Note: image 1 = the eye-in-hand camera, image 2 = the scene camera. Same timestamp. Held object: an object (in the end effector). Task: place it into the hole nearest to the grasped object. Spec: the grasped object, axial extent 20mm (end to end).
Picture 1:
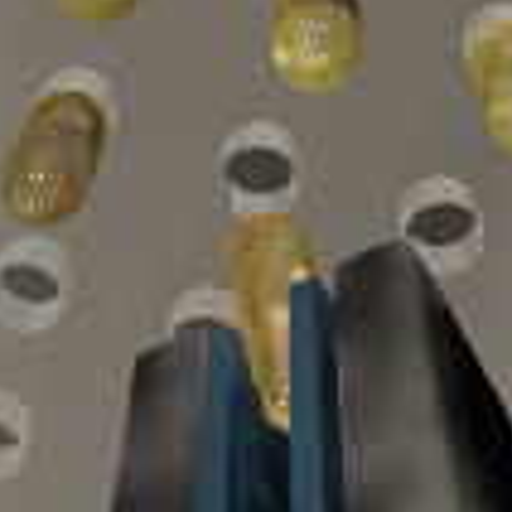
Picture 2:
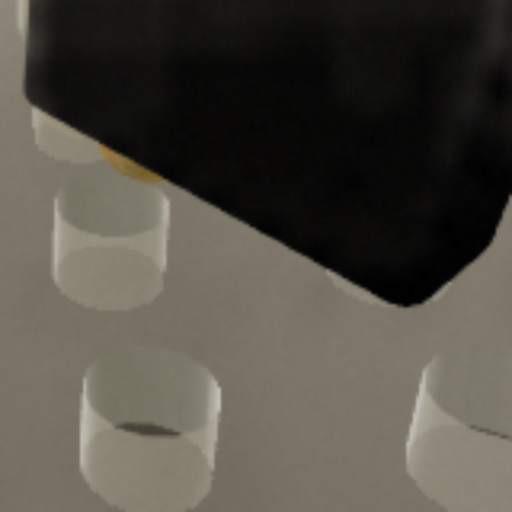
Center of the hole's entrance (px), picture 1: [257, 184]
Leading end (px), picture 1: [260, 224]
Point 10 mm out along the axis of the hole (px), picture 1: [252, 237]
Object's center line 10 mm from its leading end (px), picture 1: [283, 321]
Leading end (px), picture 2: [132, 162]
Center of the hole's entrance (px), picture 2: [111, 204]
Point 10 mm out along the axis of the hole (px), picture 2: [117, 56]
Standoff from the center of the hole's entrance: 3.9 mm
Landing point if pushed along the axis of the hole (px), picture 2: [129, 219]
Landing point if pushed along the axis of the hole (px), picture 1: [262, 204]

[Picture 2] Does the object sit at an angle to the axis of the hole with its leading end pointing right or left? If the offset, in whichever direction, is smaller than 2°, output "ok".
Left

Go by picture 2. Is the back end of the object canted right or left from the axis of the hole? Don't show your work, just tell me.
Right

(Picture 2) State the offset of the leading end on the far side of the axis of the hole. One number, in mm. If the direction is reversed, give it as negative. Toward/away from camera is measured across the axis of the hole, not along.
-1.4

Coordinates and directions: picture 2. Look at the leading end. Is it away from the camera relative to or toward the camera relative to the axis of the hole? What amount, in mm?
Toward, 1.4 mm

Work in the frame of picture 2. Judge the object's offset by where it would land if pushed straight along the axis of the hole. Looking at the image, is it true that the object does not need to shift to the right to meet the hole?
Yes

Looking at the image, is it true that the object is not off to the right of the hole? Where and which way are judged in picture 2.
No

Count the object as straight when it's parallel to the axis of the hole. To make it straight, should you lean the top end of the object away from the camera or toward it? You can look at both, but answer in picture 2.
away

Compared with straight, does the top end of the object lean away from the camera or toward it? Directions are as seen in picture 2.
toward
